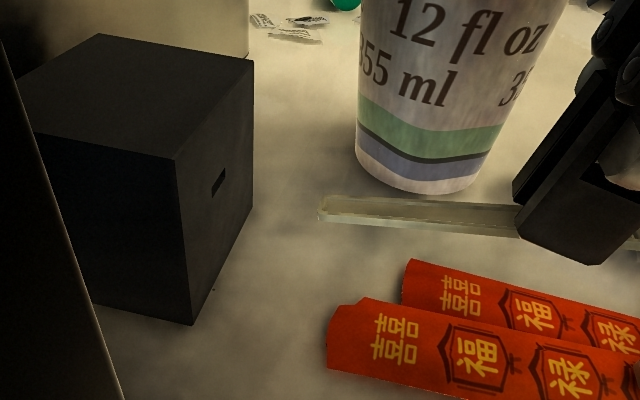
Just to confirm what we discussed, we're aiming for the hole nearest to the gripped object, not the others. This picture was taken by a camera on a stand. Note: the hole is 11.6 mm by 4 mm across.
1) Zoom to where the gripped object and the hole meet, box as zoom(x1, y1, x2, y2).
zoom(150, 50, 480, 380)
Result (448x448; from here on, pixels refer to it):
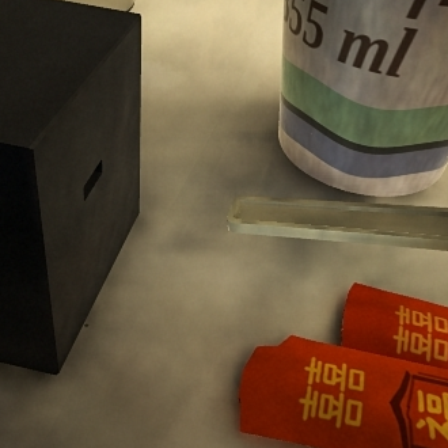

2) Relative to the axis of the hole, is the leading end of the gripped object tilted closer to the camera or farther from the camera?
farther

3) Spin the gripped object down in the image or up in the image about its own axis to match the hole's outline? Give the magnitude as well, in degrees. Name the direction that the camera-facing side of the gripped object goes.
2° up

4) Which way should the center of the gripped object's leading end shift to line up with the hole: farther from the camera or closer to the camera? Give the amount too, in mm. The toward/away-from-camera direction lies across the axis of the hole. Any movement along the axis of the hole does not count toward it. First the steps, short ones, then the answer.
Leading end at [230, 213], hole at [93, 179]
Gap along the axis ≈ 31.9 mm
Pushed straight in, it lands at [90, 184]
Its miss has a component of 1.7 px closer to the camera
Scale that way ≈ 1.4 px/mm
Offset = 1.7 / 1.4 = 1.2 mm
=> 1.2 mm farther

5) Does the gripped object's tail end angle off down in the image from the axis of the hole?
no

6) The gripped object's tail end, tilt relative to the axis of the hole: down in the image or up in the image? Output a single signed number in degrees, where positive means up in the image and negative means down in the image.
7

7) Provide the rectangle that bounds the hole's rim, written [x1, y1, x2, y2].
[83, 158, 102, 202]

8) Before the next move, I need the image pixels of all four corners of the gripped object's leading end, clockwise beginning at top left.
[234, 194], [235, 205], [226, 232], [224, 222]

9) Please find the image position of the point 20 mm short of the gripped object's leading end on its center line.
[322, 220]

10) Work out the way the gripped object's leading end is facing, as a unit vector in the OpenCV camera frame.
[-0.97, -0.07, 0.23]

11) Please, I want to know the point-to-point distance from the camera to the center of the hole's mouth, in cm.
14.5 cm

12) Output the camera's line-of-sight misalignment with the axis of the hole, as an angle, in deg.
72

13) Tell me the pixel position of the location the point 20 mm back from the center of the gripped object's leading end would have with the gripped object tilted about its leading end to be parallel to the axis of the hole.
[321, 231]
